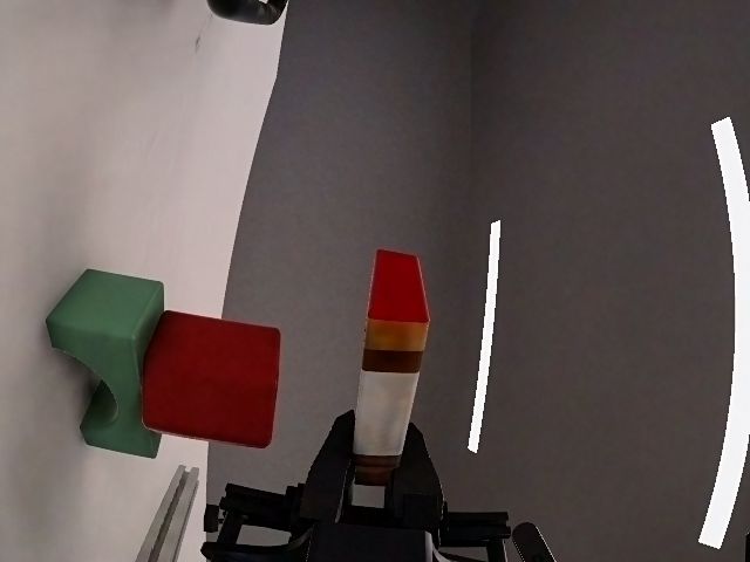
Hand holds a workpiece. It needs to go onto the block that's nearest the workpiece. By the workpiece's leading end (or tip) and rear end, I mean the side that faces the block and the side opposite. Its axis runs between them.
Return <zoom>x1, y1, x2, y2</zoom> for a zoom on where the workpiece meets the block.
<zoom>140, 202, 500, 562</zoom>
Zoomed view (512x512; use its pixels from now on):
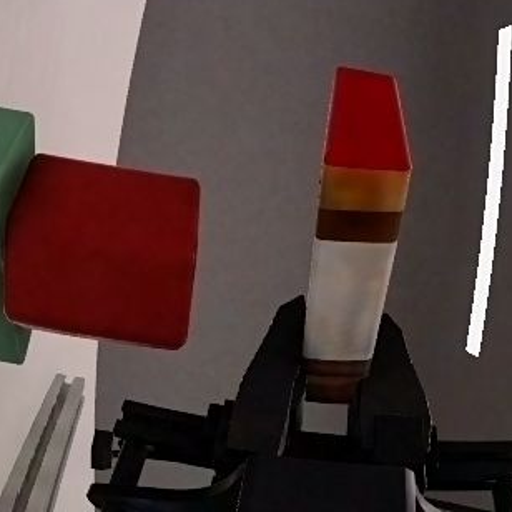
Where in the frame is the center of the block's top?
(190, 266)
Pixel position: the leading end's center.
(314, 237)
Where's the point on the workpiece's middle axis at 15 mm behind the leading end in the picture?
(373, 243)
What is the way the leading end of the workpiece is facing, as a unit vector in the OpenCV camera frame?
[-0.99, -0.11, 0.00]
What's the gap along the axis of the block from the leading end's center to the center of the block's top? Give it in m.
0.030 m
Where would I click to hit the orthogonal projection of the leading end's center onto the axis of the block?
(309, 278)
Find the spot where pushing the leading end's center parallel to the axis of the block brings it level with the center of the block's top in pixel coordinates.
(195, 223)
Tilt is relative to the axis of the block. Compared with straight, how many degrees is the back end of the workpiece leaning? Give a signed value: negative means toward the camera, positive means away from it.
-16°
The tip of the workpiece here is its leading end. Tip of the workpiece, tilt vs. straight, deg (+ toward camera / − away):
-16°
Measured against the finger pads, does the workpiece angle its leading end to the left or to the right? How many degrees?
left, 89°
